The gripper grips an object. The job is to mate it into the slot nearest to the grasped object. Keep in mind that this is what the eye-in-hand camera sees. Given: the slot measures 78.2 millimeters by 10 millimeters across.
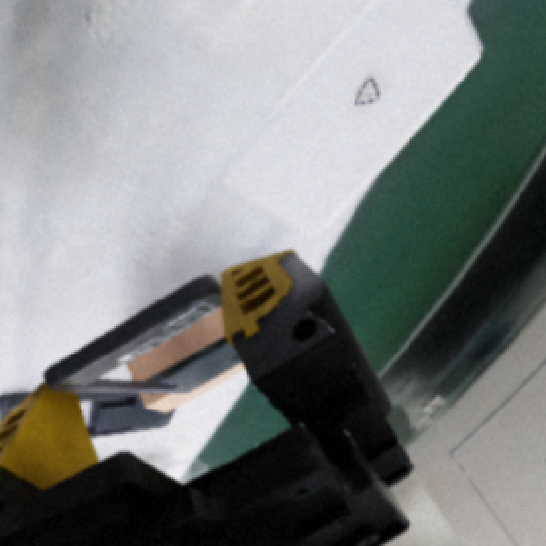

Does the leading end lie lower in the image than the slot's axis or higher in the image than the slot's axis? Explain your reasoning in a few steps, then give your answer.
Leading end at (233, 361), slot at (204, 356)
Gap along the axis ≈ 5.9 mm
Pushed straight in, it lands at (235, 363)
Its miss has a component of 7.7 px down in the image
Scale that way ≈ 1.44 px/mm
Offset = 7.7 / 1.44 = 5.3 mm
Final answer: lower
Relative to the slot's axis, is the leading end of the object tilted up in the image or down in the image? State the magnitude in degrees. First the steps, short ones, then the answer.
Leading end at (233, 361)
50 mm back along its center line: (211, 357)
If it were straight, that would be at (216, 345)
The difference has a component of 11.7 px down in the image
At about 1.74 px/mm, that's 11.7 / 1.74 = 6.7 mm
Its rear end leans asin(6.7 / 50) = 8° that way, so its leading end points up in the image
Final answer: 8 degrees up
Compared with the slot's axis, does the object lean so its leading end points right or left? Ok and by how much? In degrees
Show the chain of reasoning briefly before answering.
Leading end at (233, 361)
50 mm back along its center line: (211, 357)
If it were straight, that would be at (216, 345)
The difference has a component of 4.2 px left
At about 1.75 px/mm, that's 4.2 / 1.75 = 2.4 mm
Its rear end leans asin(2.4 / 50) = 3° that way, so its leading end points right
Final answer: 3 degrees right
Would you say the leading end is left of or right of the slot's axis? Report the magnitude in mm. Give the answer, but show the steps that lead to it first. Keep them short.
Leading end at (233, 361), slot at (204, 356)
Gap along the axis ≈ 5.9 mm
Pushed straight in, it lands at (235, 363)
Its miss has a component of 30.7 px right
Scale that way ≈ 1.45 px/mm
Offset = 30.7 / 1.45 = 21.2 mm
Final answer: 21.2 mm right
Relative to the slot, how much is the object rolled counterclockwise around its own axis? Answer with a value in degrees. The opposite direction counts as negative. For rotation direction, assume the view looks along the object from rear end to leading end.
-1
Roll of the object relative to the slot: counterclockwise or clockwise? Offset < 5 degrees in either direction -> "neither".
neither
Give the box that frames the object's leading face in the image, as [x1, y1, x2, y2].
[187, 330, 281, 391]
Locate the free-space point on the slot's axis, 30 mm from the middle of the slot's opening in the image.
(192, 347)
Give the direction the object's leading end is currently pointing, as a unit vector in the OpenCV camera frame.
[0.25, 0.33, 0.91]
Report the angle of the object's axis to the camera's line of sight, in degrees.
14
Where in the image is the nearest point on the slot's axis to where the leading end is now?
(202, 355)
